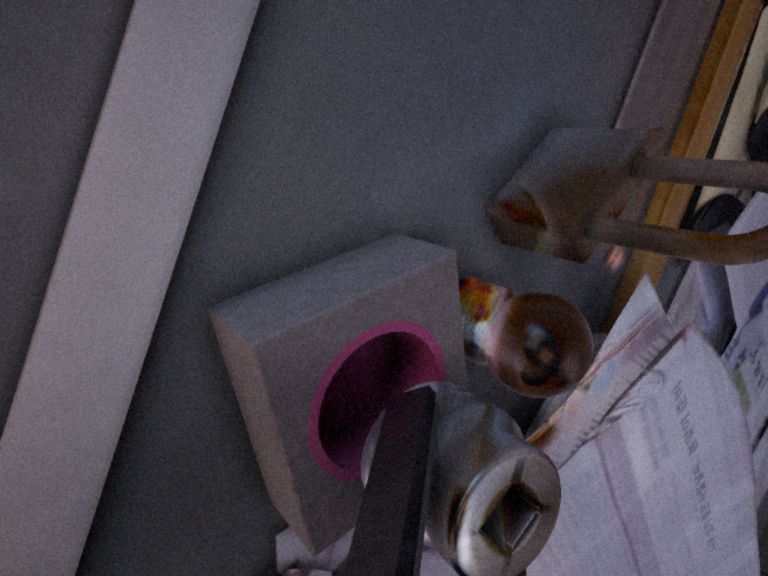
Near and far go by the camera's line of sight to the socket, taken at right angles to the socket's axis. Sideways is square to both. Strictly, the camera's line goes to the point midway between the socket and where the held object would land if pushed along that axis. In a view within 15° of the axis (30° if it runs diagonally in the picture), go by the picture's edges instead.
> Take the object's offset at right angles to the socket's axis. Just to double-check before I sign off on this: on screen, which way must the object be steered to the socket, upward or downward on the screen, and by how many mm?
Upward, 4.0 mm
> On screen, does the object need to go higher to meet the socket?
Yes
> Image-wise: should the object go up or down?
Up
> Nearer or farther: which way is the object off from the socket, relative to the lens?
Farther
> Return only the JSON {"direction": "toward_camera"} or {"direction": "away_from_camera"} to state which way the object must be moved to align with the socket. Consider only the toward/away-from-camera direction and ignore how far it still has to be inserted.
{"direction": "toward_camera"}
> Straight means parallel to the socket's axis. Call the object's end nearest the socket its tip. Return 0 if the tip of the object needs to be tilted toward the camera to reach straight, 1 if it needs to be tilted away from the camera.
0
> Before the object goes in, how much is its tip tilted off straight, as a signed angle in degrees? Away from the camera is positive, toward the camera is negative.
+11°
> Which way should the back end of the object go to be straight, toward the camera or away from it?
Away from the camera, by 11°.
